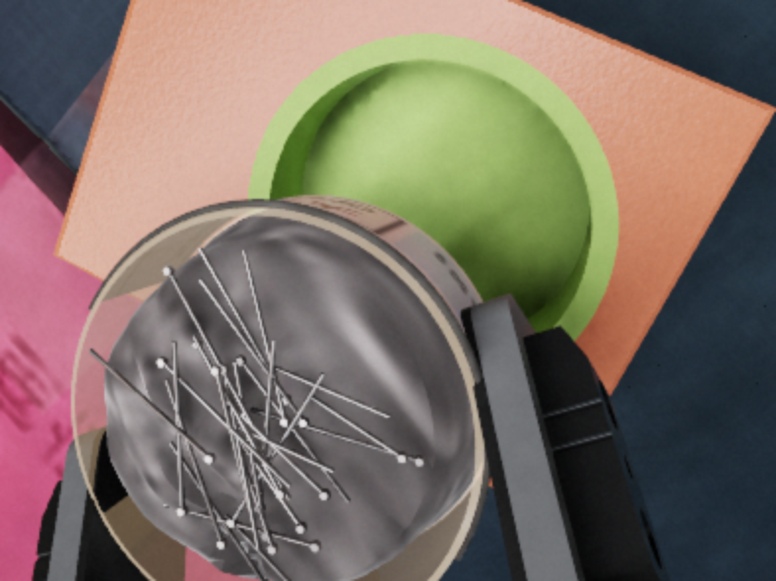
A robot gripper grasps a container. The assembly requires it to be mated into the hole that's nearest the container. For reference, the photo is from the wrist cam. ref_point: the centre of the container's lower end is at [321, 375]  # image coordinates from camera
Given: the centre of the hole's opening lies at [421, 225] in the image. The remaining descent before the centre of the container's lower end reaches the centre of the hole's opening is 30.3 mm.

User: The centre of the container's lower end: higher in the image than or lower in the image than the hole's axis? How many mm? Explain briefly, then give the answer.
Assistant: Leading end at [321, 375], hole at [421, 225]
Gap along the axis ≈ 30.3 mm
Pushed straight in, it lands at [368, 313]
Its miss has a component of 92.5 px down in the image
Scale that way ≈ 4.99 px/mm
Offset = 92.5 / 4.99 = 18.5 mm
Answer: Lower, 18.5 mm
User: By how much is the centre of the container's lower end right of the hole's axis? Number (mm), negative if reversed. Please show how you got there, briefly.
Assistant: Leading end at [321, 375], hole at [421, 225]
Gap along the axis ≈ 30.3 mm
Pushed straight in, it lands at [368, 313]
Its miss has a component of 52.2 px left
Scale that way ≈ 5.09 px/mm
Offset = 52.2 / 5.09 = 10.3 mm
Answer: -10.3
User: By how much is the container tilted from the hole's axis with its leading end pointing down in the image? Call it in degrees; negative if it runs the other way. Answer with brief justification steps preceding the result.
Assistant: Leading end at [321, 375]
30 mm back along its center line: [244, 442]
If it were straight, that would be at [248, 471]
The difference has a component of 27.1 px up in the image
At about 7.33 px/mm, that's 27.1 / 7.33 = 3.7 mm
Its rear end leans asin(3.7 / 30) = 7° that way, so its leading end points down in the image
Answer: 7
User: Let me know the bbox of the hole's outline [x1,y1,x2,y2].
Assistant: [269, 60, 591, 378]
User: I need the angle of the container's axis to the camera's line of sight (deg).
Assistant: 25°
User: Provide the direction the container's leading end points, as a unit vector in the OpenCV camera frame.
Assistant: [0.28, -0.08, 0.96]
